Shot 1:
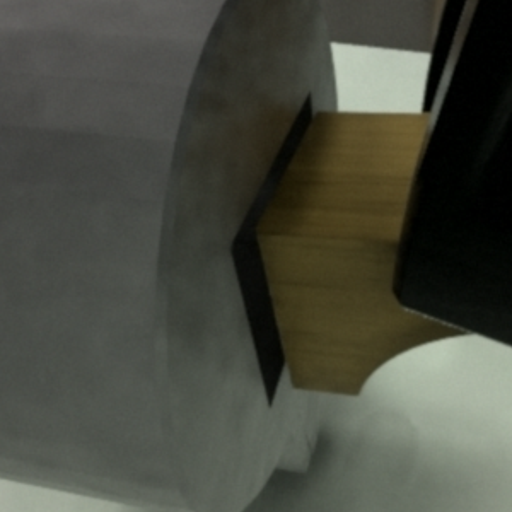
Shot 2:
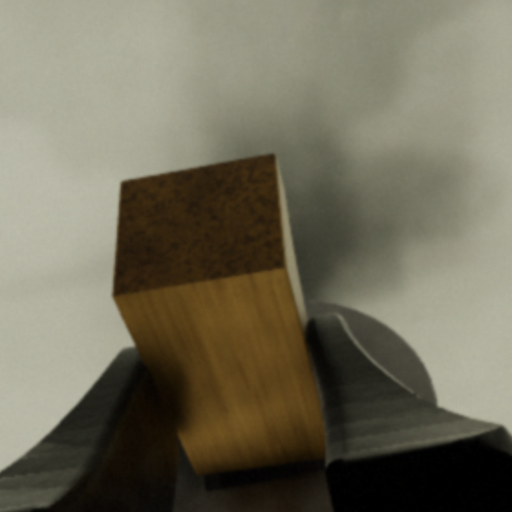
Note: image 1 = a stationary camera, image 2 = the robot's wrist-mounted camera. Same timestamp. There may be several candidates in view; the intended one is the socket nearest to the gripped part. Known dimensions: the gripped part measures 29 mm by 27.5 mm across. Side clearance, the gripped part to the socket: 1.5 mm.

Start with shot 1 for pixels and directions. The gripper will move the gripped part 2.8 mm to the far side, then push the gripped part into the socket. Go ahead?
Not yet. That move goes the wrong way. Swing the gripped part's rear end 2.8° toward the bottom of the picture and 2.3° to the far side, pivoting on its leading end. Roll it 3.5° counterclockwise, as seen from its rear end. Move the gripped part 2.8 mm to the near side. Then push it straight in.
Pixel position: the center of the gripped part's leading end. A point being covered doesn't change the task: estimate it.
(304, 247)
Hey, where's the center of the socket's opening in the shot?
(290, 249)
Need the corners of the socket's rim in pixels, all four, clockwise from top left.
(310, 88), (322, 250), (269, 410), (229, 247)
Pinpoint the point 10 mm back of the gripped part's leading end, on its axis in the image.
(375, 252)
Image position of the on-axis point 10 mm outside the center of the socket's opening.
(363, 258)
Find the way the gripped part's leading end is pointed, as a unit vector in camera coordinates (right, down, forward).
[-0.98, -0.08, 0.18]
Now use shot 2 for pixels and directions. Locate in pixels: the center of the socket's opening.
(274, 416)
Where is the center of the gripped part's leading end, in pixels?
(261, 409)
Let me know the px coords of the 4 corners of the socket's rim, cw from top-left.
(197, 375), (337, 347), (362, 463), (205, 492)
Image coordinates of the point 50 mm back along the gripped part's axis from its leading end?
(207, 253)
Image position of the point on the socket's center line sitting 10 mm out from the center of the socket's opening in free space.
(265, 387)
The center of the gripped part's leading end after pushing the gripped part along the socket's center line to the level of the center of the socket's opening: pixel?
(262, 412)
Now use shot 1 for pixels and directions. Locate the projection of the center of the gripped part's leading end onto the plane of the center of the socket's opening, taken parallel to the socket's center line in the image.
(295, 246)
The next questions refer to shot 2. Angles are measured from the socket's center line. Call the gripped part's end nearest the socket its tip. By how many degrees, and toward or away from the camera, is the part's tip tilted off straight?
3.5 degrees, away from the camera.
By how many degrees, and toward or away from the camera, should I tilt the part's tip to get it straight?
3.5 degrees, toward the camera.
